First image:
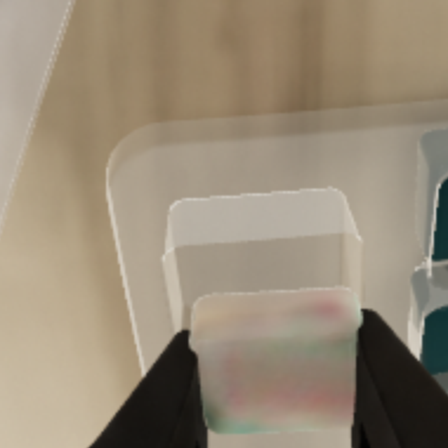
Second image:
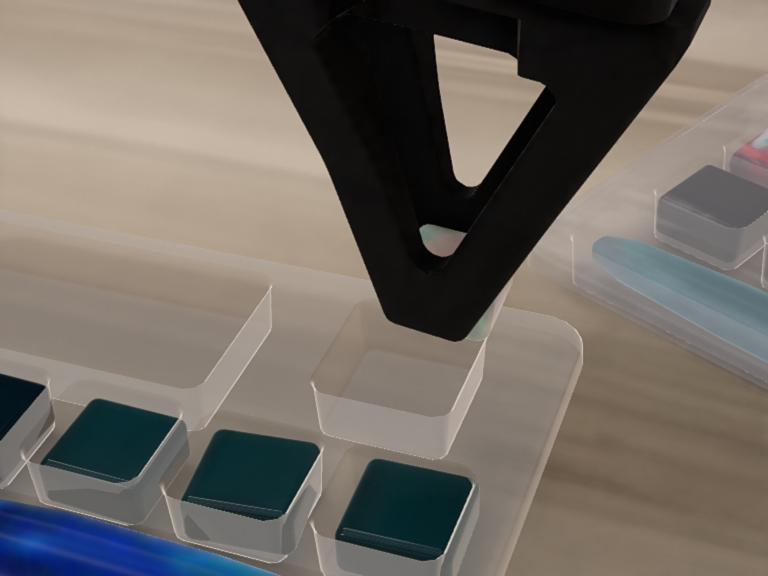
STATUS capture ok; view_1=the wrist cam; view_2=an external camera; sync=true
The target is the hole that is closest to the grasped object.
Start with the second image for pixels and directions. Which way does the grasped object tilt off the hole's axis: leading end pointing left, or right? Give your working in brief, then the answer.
Leading end at (449, 304)
10 mm back along its center line: (456, 257)
If it were straight, that would be at (449, 258)
The difference has a component of 7.2 px right
At about 5.7 px/mm, that's 7.2 / 5.7 = 1.3 mm
Its rear end leans asin(1.3 / 10) = 7° that way, so its leading end points left
So: Left

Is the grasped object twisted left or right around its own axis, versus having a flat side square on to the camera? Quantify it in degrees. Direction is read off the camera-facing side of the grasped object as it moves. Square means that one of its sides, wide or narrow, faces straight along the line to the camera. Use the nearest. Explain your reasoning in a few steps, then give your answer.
Across its leading end, its midline runs from (400, 291) to (498, 317)
Square to the camera, that would run from (398, 296) to (500, 312)
So it's rolled about 11° left
So: Left, 11°

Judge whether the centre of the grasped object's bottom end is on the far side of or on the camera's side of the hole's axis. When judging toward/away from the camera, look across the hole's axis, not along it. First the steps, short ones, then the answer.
The second image: leading end at (449, 304), hole at (401, 354)
The first image: leading end at (279, 337), hole at (266, 306)
Let g be the gap along the axis, d the offset away from the second image's camera, and s the offset to the right in the second image
s ≈ 8.8 mm
In the second image it looks 8.8 mm out along the axis: 0.77 g + 0.64 d - 0.01 s = 8.8
In the first image it looks 1.2 mm across the axis (right is positive): -0.96 d - 0.28 s = 1.2
Solving: g = 14.7 mm, d = -3.8 mm
So: Camera's side

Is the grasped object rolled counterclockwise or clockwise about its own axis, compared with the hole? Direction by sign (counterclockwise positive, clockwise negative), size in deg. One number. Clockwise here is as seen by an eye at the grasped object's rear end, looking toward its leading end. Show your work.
Across its leading end, its midline runs from (400, 291) to (498, 317)
Matched to the hole, that would run from (400, 290) to (498, 318)
So it's rolled about 2° counterclockwise
So: +2

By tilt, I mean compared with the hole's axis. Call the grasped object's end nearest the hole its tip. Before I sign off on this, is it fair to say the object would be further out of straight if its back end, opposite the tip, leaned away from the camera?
Yes

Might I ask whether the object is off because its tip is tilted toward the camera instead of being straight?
Yes

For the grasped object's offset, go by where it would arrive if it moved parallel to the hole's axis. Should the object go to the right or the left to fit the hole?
It should go to the left.
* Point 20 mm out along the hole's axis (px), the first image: (279, 410)
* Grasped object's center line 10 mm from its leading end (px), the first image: (280, 391)
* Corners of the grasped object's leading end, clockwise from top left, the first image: (192, 288), (356, 278), (358, 379), (209, 388)
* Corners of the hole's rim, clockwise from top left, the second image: (362, 296), (493, 322), (446, 419), (305, 388)
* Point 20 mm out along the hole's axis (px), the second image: (399, 268)
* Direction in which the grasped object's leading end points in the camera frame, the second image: [-0.10, 0.82, 0.57]
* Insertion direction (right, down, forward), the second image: [0.03, 0.80, 0.60]
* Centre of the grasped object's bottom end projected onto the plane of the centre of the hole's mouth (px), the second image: (449, 366)
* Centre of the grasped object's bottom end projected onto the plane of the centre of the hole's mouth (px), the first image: (269, 261)
